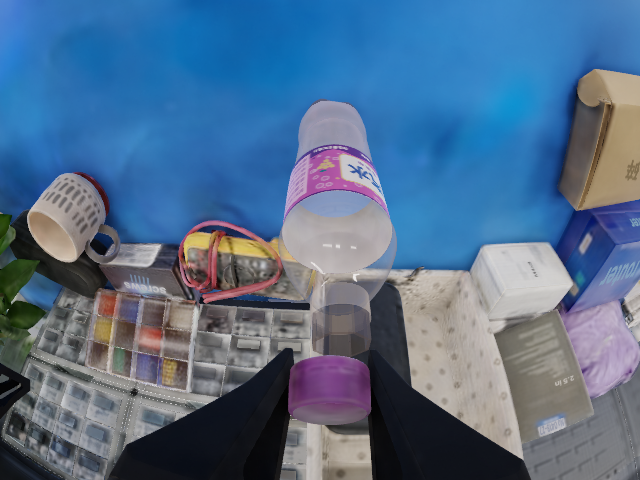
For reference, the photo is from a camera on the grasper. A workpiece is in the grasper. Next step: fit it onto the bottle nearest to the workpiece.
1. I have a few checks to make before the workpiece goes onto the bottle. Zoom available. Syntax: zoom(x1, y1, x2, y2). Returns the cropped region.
zoom(240, 280, 380, 420)
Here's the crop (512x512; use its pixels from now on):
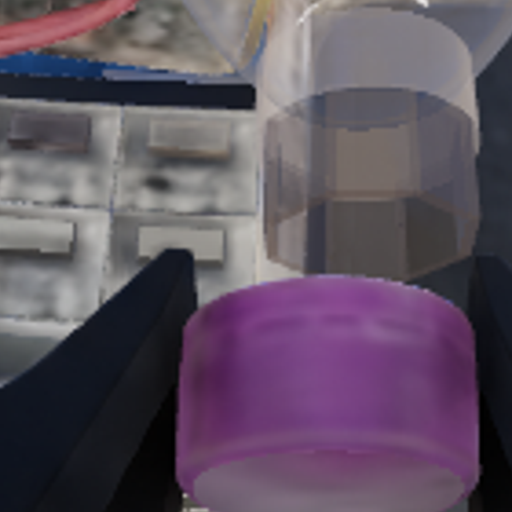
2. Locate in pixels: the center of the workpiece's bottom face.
(328, 343)
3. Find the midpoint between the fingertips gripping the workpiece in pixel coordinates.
(332, 296)
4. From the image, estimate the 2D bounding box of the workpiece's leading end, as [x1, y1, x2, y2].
[182, 274, 473, 397]
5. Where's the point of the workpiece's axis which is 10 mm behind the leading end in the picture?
(328, 430)
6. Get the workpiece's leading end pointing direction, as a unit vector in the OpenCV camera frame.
[0.02, -0.62, 0.79]
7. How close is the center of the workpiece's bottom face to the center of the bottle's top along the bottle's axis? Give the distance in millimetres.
12.0 mm
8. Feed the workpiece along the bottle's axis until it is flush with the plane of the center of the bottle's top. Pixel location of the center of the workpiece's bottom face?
(327, 242)
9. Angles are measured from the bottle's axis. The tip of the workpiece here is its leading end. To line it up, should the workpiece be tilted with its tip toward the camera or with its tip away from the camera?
Tilt it 5° with its tip toward the camera.
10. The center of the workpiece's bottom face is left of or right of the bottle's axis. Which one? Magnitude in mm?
4.7 mm left
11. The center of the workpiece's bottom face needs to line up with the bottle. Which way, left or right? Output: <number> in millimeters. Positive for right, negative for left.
4.7
